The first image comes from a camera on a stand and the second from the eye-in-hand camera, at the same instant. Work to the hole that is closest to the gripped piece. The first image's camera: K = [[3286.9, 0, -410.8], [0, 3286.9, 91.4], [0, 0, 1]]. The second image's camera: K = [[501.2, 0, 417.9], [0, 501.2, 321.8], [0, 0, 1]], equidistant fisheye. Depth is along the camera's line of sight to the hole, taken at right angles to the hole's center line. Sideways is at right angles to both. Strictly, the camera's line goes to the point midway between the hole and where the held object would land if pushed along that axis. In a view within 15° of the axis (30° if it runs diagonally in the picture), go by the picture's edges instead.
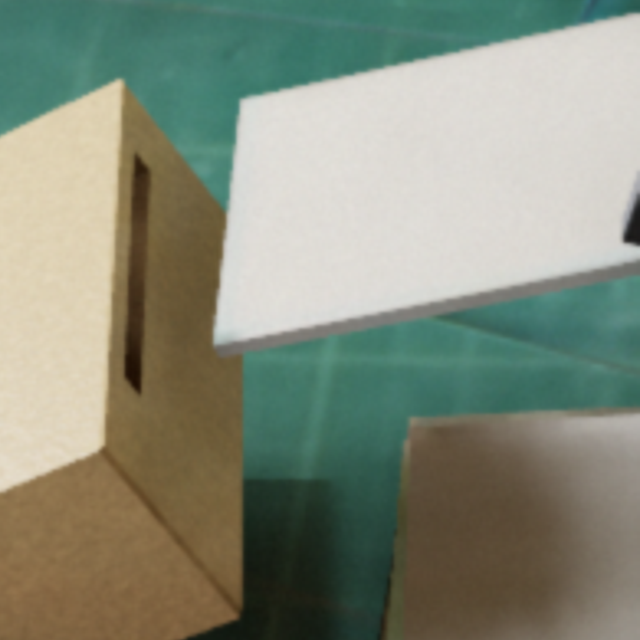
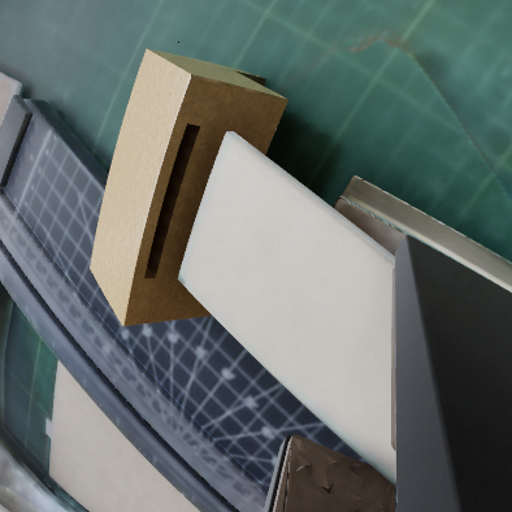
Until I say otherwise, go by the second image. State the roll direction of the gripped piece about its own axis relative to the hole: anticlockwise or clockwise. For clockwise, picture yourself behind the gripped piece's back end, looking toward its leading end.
anticlockwise

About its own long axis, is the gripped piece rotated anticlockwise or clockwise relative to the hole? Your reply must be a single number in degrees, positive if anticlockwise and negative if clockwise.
+5

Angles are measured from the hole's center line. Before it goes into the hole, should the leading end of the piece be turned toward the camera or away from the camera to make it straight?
away

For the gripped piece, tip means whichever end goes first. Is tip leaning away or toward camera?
toward

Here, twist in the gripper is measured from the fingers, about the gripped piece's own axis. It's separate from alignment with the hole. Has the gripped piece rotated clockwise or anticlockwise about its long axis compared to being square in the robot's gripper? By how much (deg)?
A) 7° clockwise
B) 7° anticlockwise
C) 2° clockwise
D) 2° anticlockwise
B

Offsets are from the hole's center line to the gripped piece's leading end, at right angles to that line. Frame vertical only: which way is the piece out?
Toward the top
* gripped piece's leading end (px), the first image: (225, 225)
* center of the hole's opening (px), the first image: (137, 268)
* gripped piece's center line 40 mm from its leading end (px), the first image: (542, 158)
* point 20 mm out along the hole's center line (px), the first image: (276, 206)
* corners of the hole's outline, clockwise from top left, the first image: (133, 150), (150, 170), (141, 396), (123, 375)
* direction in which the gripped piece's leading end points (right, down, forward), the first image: [-0.86, 0.22, 0.46]
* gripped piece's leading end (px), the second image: (200, 209)
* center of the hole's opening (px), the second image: (168, 205)
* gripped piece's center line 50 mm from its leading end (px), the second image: (346, 340)
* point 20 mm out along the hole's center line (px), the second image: (201, 242)
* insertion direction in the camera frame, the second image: [-0.71, -0.58, 0.40]
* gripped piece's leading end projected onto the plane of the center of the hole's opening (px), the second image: (181, 190)
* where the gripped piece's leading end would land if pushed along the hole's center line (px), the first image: (149, 259)

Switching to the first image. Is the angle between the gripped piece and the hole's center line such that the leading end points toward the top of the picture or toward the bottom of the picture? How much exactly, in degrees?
up, 12°

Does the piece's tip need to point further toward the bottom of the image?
Yes

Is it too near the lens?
No

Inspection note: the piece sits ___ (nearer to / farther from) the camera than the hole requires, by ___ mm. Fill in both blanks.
Farther from, 5 mm
